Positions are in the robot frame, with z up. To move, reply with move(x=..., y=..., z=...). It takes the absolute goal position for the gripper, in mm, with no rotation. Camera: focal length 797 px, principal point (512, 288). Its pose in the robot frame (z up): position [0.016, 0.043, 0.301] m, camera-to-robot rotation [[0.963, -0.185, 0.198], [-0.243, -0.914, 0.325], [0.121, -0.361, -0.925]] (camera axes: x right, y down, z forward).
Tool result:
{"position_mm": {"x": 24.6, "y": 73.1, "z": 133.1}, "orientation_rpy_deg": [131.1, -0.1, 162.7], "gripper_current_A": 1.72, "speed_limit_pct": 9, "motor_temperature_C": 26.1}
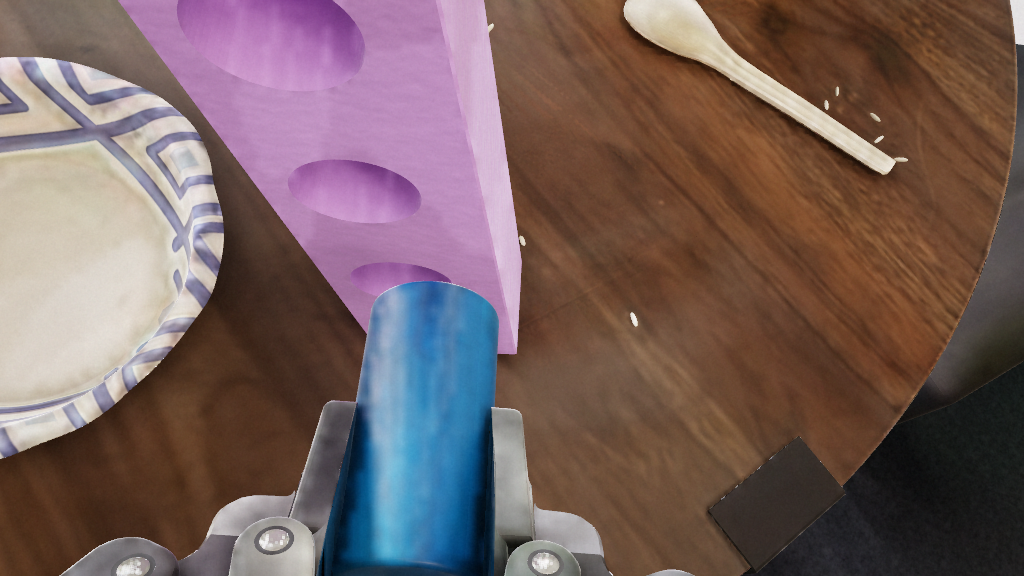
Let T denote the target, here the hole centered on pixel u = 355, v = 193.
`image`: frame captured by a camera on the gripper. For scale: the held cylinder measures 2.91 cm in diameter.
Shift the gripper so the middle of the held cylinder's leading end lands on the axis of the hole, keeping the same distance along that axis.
move(x=3.9, y=79.5, z=133.8)
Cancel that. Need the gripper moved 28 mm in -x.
move(x=-3.4, y=73.1, z=133.1)
